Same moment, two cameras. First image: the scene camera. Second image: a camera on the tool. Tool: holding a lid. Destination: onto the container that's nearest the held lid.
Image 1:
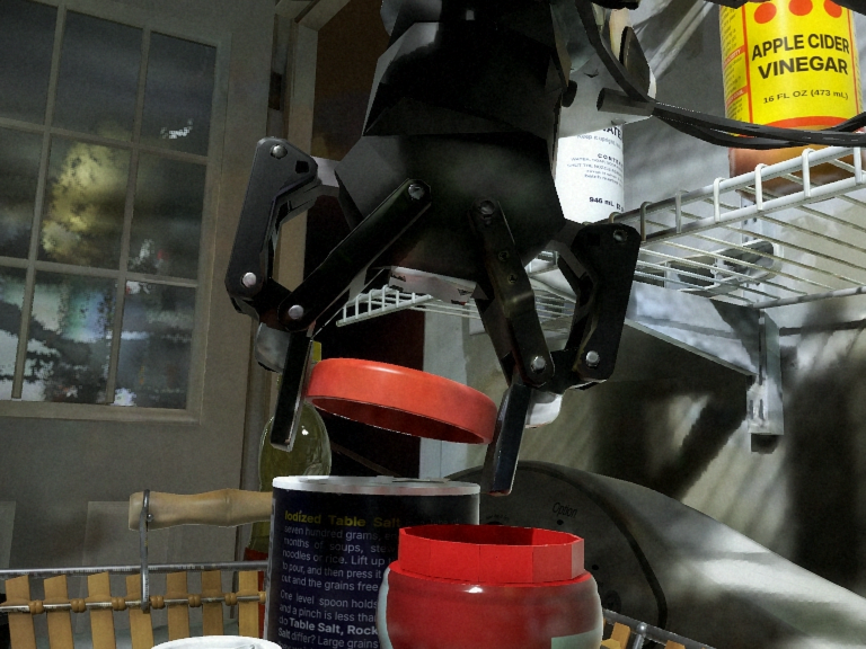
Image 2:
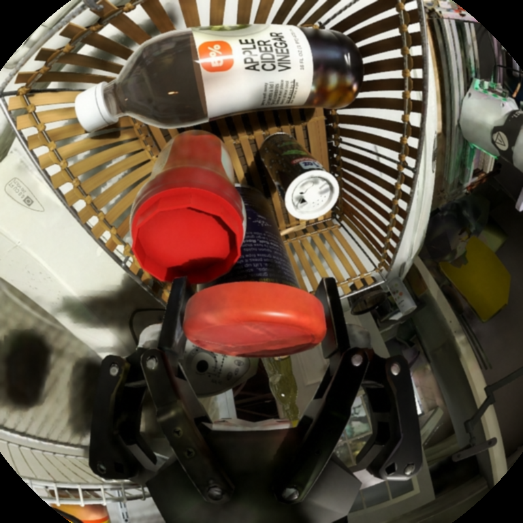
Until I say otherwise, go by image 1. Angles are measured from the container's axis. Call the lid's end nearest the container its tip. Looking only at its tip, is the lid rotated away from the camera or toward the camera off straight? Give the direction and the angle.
Toward the camera, 5°

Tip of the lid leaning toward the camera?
Yes

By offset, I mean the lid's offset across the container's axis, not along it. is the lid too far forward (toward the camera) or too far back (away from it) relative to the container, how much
too far back, 11.1 mm

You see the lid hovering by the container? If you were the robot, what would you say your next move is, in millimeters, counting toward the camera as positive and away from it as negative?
+11.1 mm
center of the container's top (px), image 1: (489, 533)
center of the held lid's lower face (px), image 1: (397, 422)
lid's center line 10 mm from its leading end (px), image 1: (404, 394)
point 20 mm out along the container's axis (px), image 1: (491, 469)
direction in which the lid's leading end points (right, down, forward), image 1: [-0.22, 0.94, -0.24]
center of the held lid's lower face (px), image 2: (254, 316)
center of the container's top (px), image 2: (186, 252)
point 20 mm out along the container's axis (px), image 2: (184, 283)
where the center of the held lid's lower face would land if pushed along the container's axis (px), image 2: (244, 263)
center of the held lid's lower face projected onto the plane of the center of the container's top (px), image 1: (392, 526)

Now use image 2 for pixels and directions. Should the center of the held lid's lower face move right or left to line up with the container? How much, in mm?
31.2 mm left
